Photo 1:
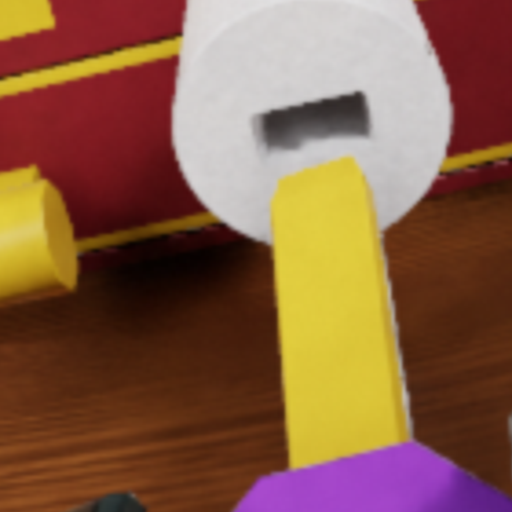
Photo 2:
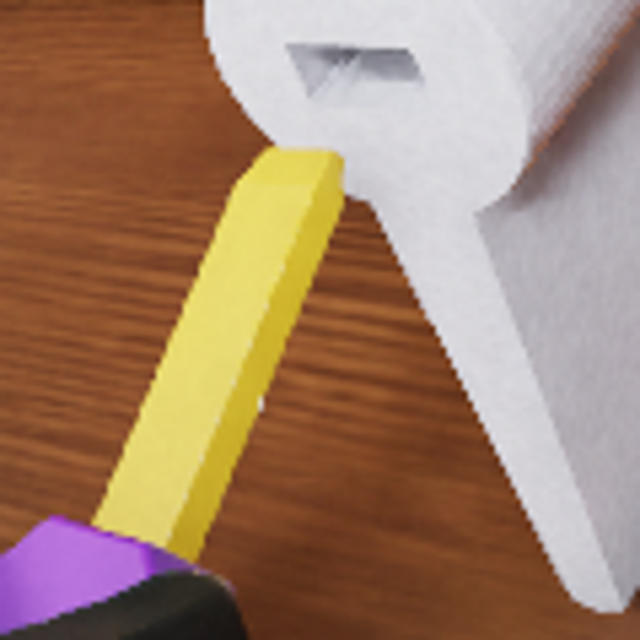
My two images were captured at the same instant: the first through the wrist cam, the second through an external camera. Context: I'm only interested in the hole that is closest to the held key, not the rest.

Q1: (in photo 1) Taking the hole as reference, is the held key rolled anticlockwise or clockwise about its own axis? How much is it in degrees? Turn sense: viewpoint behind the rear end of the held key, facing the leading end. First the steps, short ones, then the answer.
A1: Across its leading end, its midline runs from (277, 182) to (358, 155)
Matched to the hole, that would run from (274, 176) to (361, 161)
So it's rolled about 12° anticlockwise
Answer: Anticlockwise, 12°
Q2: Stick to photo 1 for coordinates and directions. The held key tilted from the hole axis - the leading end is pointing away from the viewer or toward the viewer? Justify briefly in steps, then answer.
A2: If it were straight, the held key would be seen about 27° from end-on
It's seen about 50° from end-on
Its rear end leans 50 - 27 = 23° away from the viewer, so its leading end points toward the viewer
Answer: Toward
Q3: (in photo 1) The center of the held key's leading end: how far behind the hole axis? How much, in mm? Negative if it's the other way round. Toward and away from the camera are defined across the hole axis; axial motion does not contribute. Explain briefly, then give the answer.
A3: Photo 1: leading end at (317, 169), hole at (313, 130)
Photo 2: leading end at (307, 151), hole at (360, 78)
Let g be the gap along the axis, d the offset away from photo 1's camera, and s the offset to the right in photo 1
s ≈ 0.0 mm
In photo 1 it looks 3.2 mm out along the axis: 0.43 g + 0.9 d = 3.2
In photo 2 it looks 5.6 mm out along the axis: 0.8 g + 0.43 d - 0.41 s = 5.6
Solving: g = 6.8 mm, d = 0.3 mm
Answer: 0.3
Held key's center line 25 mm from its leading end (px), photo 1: (348, 445)
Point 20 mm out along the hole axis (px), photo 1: (328, 248)
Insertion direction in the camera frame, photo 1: [-0.01, -0.41, 0.91]
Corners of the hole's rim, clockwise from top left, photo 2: (283, 42), (411, 48), (438, 114), (312, 105)
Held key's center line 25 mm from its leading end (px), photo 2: (156, 511)
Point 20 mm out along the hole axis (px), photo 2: (194, 289)
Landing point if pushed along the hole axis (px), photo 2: (361, 82)
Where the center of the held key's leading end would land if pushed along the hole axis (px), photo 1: (313, 133)
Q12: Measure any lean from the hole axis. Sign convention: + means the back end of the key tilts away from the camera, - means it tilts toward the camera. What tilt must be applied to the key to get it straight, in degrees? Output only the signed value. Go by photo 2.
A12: -17
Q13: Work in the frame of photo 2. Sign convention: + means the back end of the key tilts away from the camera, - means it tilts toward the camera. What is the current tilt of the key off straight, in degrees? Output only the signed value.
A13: +17
